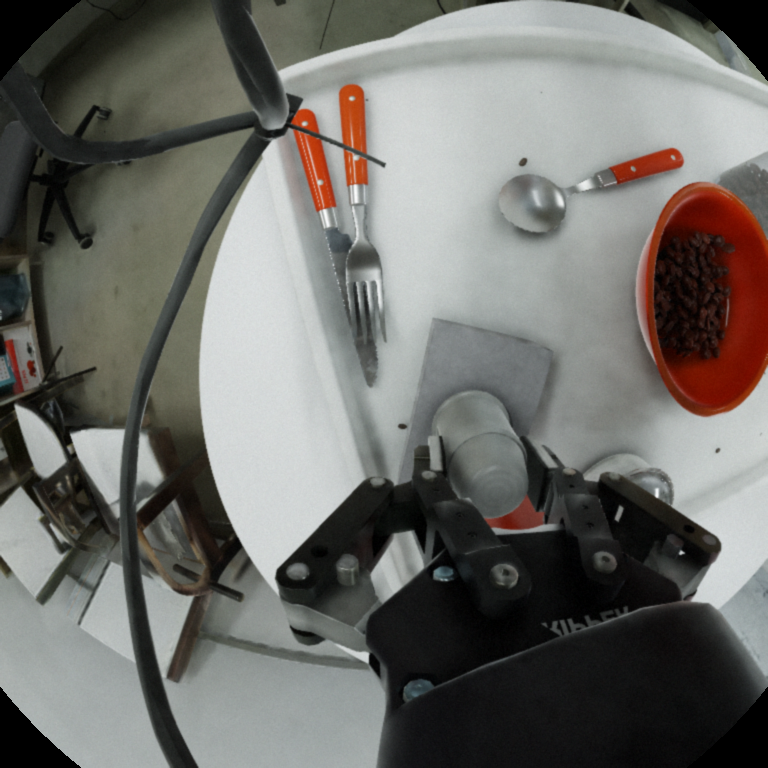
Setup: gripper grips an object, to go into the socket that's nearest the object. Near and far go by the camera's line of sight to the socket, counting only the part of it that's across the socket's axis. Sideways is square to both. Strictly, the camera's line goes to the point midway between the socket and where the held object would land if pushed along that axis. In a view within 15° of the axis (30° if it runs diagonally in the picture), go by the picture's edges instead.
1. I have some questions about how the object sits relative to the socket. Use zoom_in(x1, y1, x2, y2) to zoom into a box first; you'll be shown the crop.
zoom_in(370, 310, 590, 530)
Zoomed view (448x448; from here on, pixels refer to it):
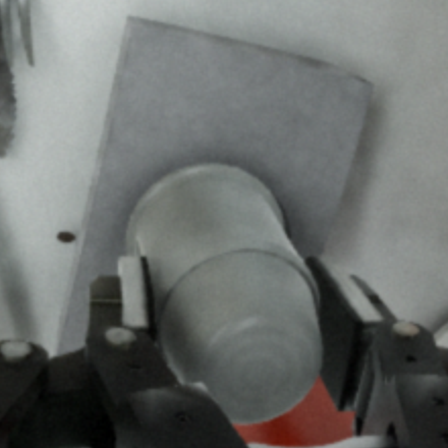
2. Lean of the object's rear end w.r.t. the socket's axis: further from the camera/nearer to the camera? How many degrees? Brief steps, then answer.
If it were straight, the object would be seen about 24° from end-on
It's seen about 24° from end-on
Its rear end leans 24 - 24 = 0°
Final answer: 0°
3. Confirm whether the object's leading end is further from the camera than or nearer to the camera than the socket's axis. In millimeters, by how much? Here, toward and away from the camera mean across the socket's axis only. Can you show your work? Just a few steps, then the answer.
Leading end at [205, 239], socket at [212, 246]
Gap along the axis ≈ 3.2 mm
Pushed straight in, it lands at [204, 235]
Its miss has a component of 13.6 px nearer to the camera
Scale that way ≈ 3.08 px/mm
Offset = 13.6 / 3.08 = 4.4 mm
Final answer: 4.4 mm nearer
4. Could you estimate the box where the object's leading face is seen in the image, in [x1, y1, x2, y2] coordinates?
[125, 162, 282, 310]
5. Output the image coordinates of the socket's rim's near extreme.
[187, 173]
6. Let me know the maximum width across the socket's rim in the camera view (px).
161
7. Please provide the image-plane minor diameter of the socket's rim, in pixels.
146
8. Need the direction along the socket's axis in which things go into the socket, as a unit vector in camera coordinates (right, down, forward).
[0.11, -0.27, 0.96]
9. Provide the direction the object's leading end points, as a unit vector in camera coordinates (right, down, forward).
[0.09, -0.25, 0.96]
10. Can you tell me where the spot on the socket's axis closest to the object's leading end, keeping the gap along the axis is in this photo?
[213, 251]
